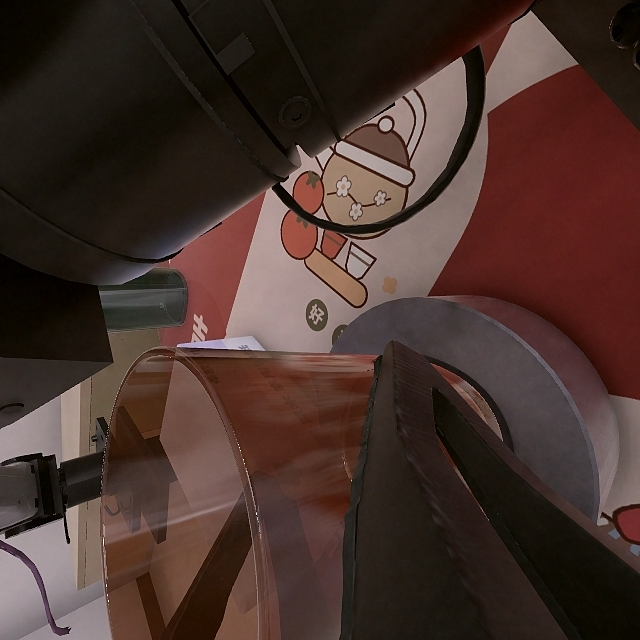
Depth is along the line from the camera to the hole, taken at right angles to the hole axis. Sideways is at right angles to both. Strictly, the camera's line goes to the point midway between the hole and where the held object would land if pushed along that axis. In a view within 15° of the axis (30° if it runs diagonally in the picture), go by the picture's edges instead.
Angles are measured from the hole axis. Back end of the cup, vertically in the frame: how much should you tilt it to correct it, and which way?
5°, down
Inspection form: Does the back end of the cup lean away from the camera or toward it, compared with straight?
The back end leans 6° toward the camera.
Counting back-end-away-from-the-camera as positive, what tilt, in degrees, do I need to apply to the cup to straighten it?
6 degrees
